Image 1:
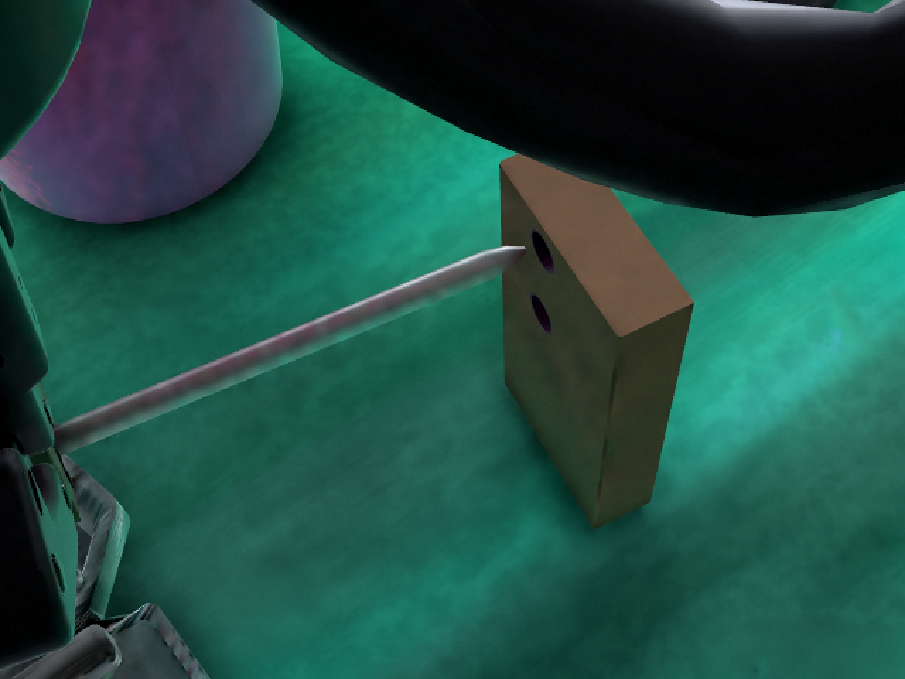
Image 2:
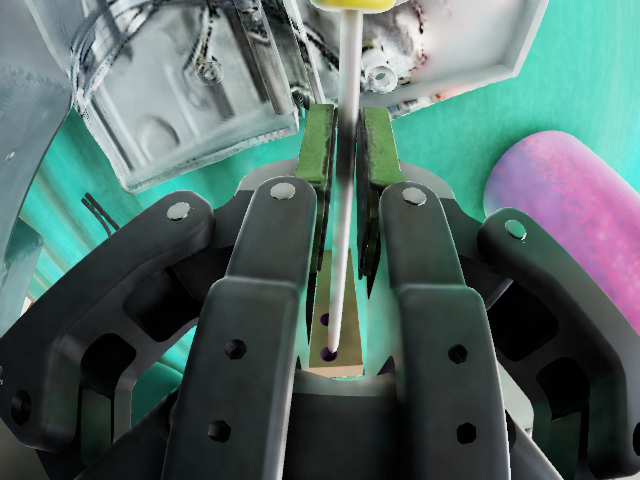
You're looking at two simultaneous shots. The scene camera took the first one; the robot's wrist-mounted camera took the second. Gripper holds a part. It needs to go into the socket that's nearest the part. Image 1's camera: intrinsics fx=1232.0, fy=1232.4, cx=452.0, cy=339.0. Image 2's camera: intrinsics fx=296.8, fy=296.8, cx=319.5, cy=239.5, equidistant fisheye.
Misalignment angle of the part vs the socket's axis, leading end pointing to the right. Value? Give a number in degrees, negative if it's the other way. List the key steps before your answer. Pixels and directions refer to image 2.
Leading end at (332, 351)
50 mm back along its center line: (337, 289)
If it were straight, that would be at (325, 298)
The difference has a component of 13.1 px to the right
At about 2.46 px/mm, that's 13.1 / 2.46 = 5.3 mm
Its back end leans asin(5.3 / 50) = 6° that way, so its leading end points to the left
Final answer: -6
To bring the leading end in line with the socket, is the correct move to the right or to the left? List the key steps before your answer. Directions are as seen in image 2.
Leading end at (332, 351), socket at (328, 354)
Gap along the axis ≈ 2.7 mm
Pushed straight in, it lands at (332, 354)
Its miss has a component of 3.6 px to the right
Scale that way ≈ 1.84 px/mm
Offset = 3.6 / 1.84 = 2.0 mm
Final answer: Left
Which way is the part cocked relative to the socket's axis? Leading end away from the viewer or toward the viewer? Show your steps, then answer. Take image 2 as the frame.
Leading end at (332, 351)
50 mm back along its center line: (337, 289)
If it were straight, that would be at (325, 298)
The difference has a component of 8.0 px away from the viewer
At about 1.96 px/mm, that's 8.0 / 1.96 = 4.1 mm
Its back end leans asin(4.1 / 50) = 5° that way, so its leading end points toward the viewer
Final answer: Toward
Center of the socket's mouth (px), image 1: (542, 251)
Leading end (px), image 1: (525, 249)
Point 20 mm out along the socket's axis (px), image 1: (451, 292)
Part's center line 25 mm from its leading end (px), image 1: (407, 297)
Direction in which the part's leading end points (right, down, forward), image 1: [0.92, -0.38, 0.07]
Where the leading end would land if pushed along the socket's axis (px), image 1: (537, 244)
